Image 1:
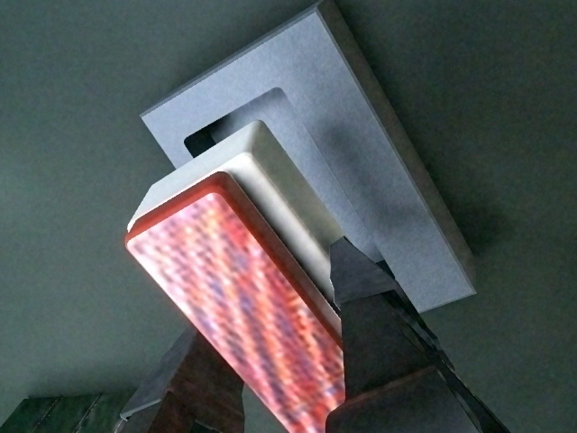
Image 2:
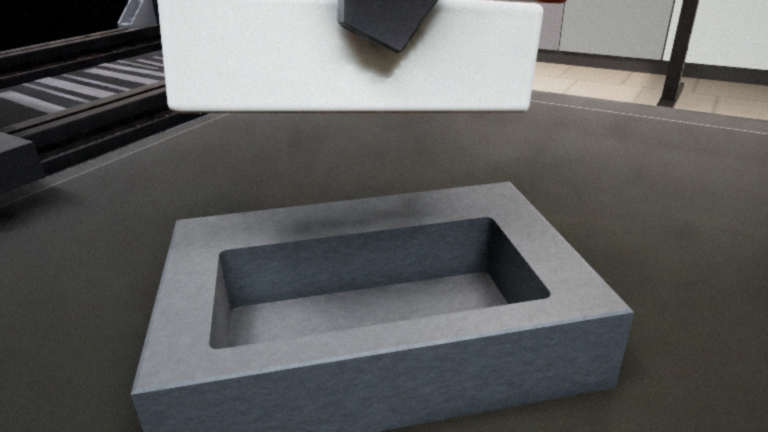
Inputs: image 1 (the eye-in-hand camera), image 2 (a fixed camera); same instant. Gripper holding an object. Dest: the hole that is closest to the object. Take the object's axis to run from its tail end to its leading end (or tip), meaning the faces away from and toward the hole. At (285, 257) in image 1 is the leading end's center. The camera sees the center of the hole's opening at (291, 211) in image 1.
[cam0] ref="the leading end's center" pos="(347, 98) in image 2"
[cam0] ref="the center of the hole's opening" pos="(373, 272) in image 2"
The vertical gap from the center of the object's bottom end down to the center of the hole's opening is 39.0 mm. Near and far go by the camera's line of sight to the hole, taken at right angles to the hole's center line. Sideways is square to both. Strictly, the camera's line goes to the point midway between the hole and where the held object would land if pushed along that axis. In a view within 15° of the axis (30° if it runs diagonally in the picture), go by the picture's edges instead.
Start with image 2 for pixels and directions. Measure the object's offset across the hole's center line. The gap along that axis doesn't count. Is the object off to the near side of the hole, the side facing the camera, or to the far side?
far
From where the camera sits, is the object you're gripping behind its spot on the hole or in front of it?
Behind
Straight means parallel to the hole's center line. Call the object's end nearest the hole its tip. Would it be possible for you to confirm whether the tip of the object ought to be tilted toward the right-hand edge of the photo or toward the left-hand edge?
It ought to be tilted toward the right-hand edge.
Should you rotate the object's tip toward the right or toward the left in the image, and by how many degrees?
Toward the right, 5°
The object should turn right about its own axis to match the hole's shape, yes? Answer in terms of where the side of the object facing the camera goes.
no
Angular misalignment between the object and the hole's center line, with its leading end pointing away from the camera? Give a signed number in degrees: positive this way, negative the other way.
-7
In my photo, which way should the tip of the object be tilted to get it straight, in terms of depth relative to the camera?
Away from the camera
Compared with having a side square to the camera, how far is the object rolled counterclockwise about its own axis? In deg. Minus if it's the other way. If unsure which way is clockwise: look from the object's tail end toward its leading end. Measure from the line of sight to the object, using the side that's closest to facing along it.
11
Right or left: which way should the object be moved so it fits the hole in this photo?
right
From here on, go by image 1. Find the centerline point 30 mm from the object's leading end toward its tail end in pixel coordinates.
(273, 334)
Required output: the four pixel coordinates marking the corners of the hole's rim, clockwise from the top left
(181, 140), (279, 84), (397, 281), (300, 317)
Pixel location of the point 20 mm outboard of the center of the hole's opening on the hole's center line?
(275, 242)
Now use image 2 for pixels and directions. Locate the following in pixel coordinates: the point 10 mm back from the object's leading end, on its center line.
(349, 50)
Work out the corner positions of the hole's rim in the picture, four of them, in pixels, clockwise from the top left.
(219, 250), (491, 216), (554, 297), (208, 350)
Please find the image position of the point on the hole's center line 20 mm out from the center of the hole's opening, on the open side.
(370, 196)
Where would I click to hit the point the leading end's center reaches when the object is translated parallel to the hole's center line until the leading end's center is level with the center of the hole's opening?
(357, 250)
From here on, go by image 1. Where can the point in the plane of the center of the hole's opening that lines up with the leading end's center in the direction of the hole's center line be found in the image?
(314, 192)
